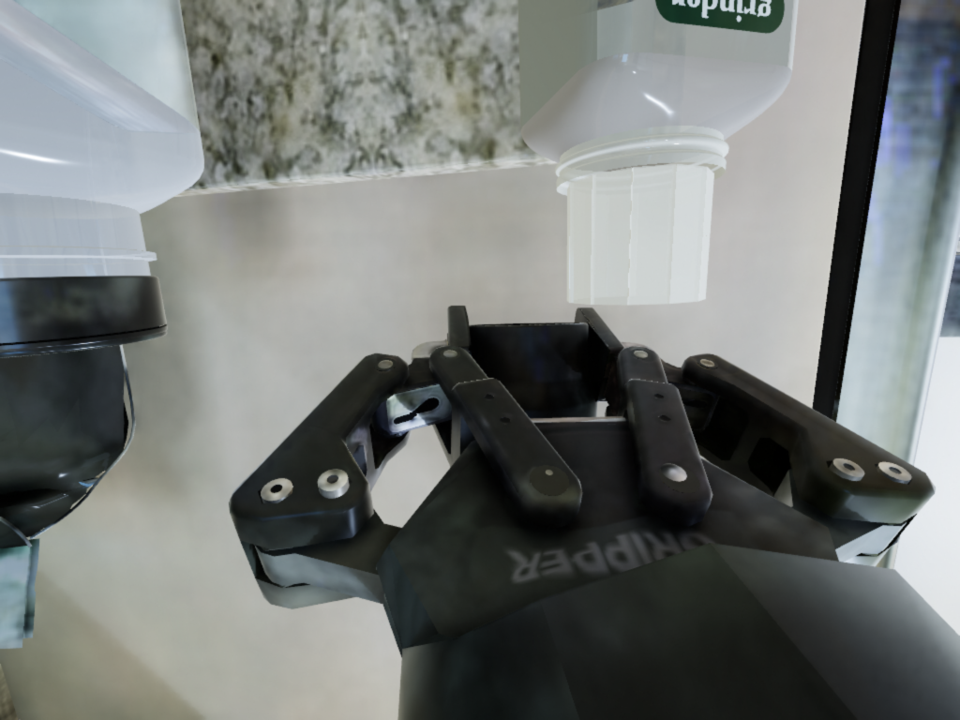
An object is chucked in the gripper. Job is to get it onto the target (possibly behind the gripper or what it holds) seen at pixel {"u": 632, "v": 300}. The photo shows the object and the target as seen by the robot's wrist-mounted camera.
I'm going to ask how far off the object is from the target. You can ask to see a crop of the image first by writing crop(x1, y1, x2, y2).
crop(330, 20, 860, 550)
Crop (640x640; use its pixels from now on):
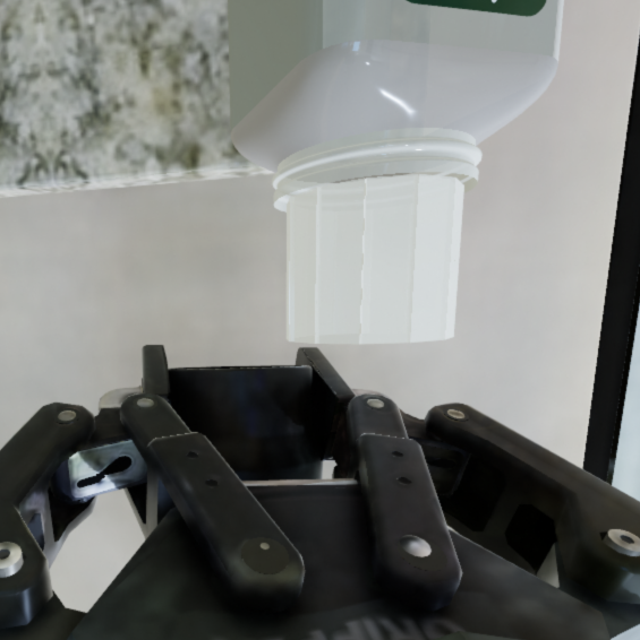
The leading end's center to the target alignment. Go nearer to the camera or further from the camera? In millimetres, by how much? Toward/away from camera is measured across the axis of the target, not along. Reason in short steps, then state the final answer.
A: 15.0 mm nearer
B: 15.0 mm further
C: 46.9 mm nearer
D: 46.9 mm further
Leading end at (234, 366), target at (364, 338)
Gap along the axis ≈ 9.1 mm
Pushed straight on, it lands at (234, 337)
Its miss has a component of 3.3 px further from the camera
Scale that way ≈ 0.22 px/mm
Offset = 3.3 / 0.22 = 15.0 mm
Answer: A
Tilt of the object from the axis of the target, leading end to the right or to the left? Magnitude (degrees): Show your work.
Leading end at (234, 366)
30 mm back along its center line: (235, 461)
If it were straight, that would be at (235, 458)
The difference has a component of 1.4 px to the right
At about 3.11 px/mm, that's 1.4 / 3.11 = 0.5 mm
Its rear end leans asin(0.5 / 30) = 1° that way, so its leading end points to the left
Answer: 1° left
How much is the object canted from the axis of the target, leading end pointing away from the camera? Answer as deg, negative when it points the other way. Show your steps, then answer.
Leading end at (234, 366)
30 mm back along its center line: (235, 461)
If it were straight, that would be at (235, 458)
The difference has a component of 2.9 px nearer to the camera
At about 0.98 px/mm, that's 2.9 / 0.98 = 3.0 mm
Its rear end leans asin(3.0 / 30) = 6° that way, so its leading end points further from the camera
Answer: 6
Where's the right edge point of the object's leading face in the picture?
(312, 365)
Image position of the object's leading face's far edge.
(242, 365)
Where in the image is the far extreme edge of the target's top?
(355, 333)
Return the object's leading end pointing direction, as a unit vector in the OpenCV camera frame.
[-0.03, -0.99, -0.10]
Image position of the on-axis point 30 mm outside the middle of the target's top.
(360, 447)
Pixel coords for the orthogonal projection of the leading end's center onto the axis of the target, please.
(363, 372)
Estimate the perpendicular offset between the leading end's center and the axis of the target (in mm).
39.4
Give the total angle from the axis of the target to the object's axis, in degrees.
6
